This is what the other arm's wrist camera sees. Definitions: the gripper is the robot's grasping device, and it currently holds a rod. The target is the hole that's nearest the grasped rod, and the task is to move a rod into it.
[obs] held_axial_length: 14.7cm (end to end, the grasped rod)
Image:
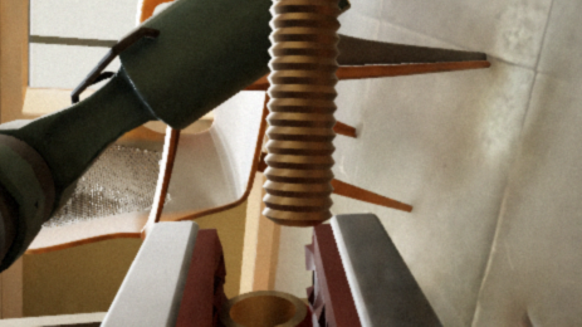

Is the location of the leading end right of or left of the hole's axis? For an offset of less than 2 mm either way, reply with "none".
right
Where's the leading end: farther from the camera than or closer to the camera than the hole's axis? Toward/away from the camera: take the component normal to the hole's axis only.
closer
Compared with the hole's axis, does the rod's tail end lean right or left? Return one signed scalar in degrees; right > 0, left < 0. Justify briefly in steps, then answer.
Leading end at (297, 223)
10 mm back along its center line: (301, 111)
If it were straight, that would be at (293, 113)
The difference has a component of 8.8 px right
At about 11.49 px/mm, that's 8.8 / 11.49 = 0.8 mm
Its tail end leans asin(0.8 / 10) = 5° that way, so its leading end points left
Final answer: 5
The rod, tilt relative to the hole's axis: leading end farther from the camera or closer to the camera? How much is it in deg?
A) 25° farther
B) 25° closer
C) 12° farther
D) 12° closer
D
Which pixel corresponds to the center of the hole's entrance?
(262, 310)
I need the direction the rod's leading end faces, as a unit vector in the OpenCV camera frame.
[-0.04, 1.00, 0.04]
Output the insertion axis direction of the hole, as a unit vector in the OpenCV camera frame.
[0.04, 0.97, 0.24]
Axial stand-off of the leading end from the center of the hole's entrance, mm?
10.4 mm
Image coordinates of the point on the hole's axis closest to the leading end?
(258, 211)
